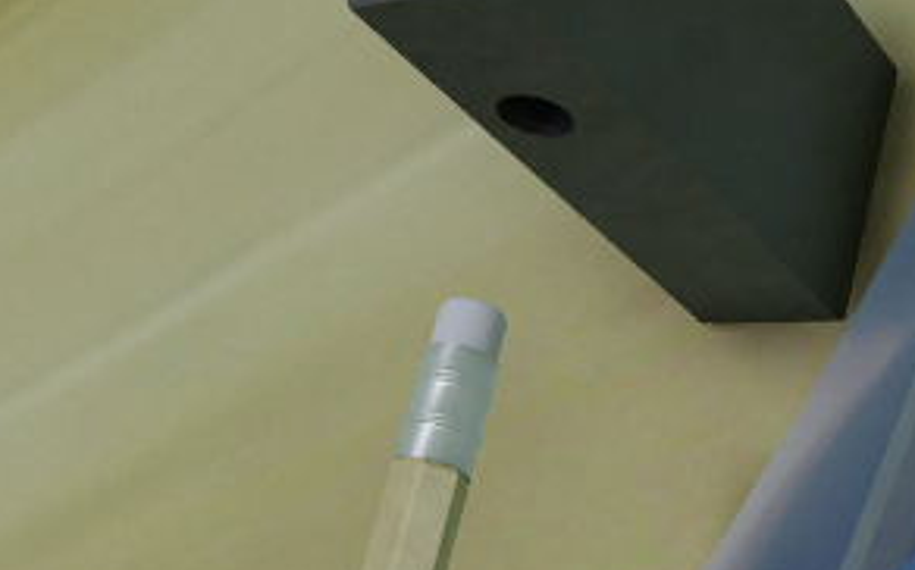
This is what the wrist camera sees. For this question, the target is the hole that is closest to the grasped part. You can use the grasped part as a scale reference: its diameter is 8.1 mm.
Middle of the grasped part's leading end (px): [475, 310]
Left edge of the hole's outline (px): [495, 105]
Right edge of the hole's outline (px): [574, 127]
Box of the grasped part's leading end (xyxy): [441, 294, 508, 326]
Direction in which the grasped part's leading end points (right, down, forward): [0.24, -0.92, 0.32]
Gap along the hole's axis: 25.0 mm
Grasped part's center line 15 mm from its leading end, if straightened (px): [437, 448]
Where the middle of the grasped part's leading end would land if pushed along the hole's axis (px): [534, 93]
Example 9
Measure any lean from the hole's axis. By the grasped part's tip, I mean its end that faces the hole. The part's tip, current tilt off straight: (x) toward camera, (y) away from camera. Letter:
y
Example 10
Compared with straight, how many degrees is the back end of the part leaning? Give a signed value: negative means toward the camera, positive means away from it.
-4°
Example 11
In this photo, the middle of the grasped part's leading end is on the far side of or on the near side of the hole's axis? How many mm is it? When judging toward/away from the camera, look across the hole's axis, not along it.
5.1 mm to the near side
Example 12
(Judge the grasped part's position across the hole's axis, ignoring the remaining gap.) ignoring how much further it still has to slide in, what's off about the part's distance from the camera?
it's too close
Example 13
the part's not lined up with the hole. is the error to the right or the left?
to the left
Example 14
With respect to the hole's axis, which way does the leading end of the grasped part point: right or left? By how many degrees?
0°
